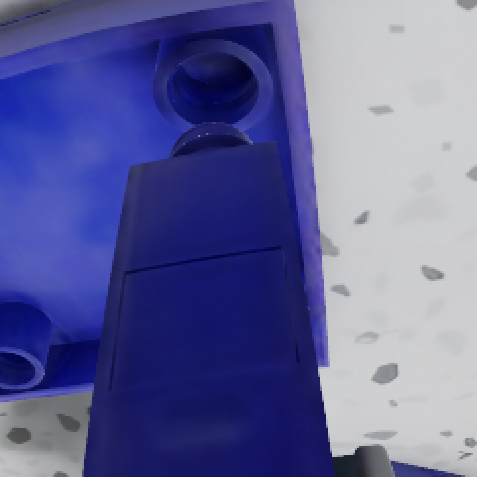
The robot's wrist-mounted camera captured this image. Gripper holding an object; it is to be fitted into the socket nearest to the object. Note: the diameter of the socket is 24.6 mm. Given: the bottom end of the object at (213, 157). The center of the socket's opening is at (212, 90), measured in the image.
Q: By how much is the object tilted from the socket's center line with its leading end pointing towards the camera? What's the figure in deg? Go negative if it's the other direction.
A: -8
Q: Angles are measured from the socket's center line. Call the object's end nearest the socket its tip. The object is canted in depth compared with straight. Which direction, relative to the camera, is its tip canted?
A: Away from the camera
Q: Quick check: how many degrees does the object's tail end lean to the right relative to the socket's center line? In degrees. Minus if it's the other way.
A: 1
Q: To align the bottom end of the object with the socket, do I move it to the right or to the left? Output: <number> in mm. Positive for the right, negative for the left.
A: -1
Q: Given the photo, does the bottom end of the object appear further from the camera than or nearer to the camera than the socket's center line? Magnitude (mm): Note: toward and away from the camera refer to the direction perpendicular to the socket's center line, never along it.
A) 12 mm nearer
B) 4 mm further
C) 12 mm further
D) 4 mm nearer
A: B
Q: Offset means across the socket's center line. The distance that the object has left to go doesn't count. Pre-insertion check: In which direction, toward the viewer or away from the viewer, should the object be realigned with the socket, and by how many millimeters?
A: Toward the viewer, 4 mm
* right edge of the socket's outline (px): (259, 92)
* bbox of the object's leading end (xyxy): [170, 120, 255, 192]
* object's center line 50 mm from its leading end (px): (217, 280)
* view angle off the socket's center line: 30°
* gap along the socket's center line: 28 mm
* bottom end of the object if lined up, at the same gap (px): (211, 145)
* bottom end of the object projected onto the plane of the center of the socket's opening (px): (214, 101)
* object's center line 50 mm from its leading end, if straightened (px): (210, 306)
